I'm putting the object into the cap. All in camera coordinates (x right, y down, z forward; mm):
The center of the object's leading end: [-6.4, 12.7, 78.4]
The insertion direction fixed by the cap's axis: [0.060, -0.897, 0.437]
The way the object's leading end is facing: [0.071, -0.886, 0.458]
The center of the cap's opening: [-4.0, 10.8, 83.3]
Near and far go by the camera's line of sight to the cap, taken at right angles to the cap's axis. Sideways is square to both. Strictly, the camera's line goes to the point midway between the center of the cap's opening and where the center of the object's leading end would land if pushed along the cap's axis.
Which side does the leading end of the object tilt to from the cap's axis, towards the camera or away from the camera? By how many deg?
1° away
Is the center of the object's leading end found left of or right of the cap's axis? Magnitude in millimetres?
2 mm left
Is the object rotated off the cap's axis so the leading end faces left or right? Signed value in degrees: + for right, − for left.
1
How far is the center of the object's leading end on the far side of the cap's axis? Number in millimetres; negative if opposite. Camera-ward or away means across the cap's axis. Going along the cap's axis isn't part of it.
-3
